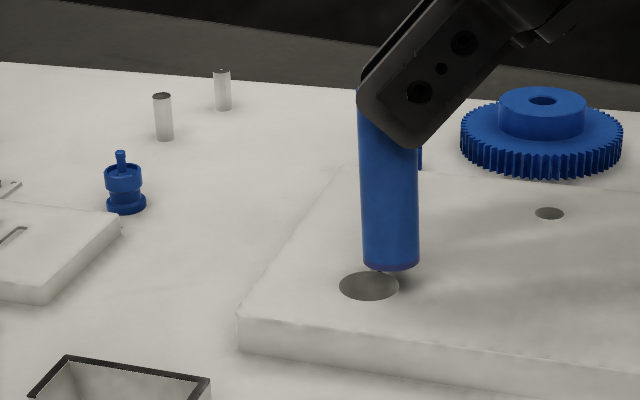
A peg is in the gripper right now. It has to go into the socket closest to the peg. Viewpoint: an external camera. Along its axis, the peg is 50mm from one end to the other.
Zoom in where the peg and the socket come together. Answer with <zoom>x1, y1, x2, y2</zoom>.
<zoom>240, 70, 530, 360</zoom>
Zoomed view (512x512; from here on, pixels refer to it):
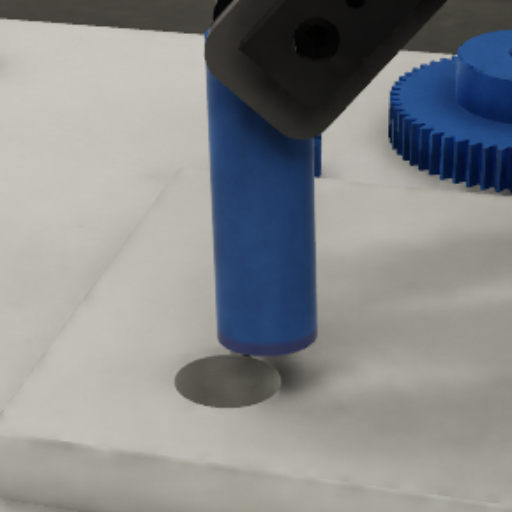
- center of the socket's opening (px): (227, 380)
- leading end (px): (267, 338)
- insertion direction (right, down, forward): [0.03, 0.90, 0.43]
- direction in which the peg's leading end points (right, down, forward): [0.05, 0.94, 0.33]
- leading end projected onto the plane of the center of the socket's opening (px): (267, 373)
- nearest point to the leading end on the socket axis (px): (227, 344)
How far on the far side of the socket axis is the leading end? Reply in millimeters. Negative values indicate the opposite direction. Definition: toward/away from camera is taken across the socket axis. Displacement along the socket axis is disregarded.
2.1
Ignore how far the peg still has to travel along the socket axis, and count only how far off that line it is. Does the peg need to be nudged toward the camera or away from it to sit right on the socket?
Toward it
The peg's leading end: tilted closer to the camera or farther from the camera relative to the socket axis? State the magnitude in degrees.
closer, 6°
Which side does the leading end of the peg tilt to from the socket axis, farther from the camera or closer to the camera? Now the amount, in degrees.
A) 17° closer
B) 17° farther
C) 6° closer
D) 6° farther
C
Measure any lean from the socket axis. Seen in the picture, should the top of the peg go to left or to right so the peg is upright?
right
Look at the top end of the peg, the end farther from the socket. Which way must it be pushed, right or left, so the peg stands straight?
Right
